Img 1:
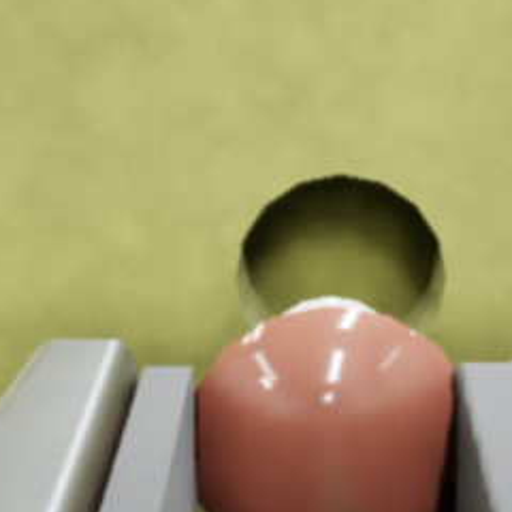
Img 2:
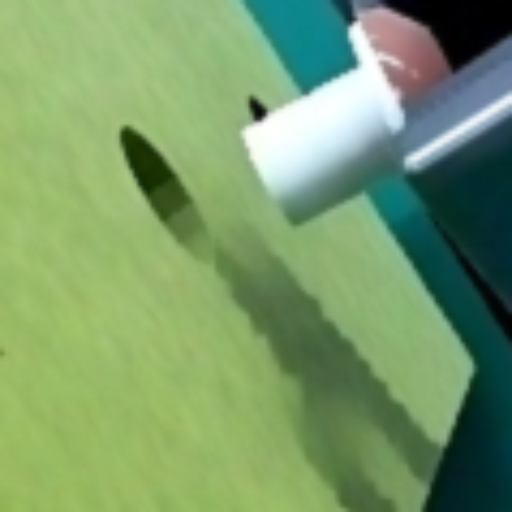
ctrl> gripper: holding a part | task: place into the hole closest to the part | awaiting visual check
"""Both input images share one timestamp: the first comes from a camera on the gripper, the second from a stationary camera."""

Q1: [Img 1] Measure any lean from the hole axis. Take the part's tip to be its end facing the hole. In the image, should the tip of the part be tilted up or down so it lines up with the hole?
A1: down

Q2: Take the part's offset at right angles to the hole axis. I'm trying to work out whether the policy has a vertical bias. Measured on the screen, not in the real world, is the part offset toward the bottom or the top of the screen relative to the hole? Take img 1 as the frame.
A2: Bottom

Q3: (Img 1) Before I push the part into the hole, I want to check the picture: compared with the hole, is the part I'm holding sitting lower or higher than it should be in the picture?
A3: lower
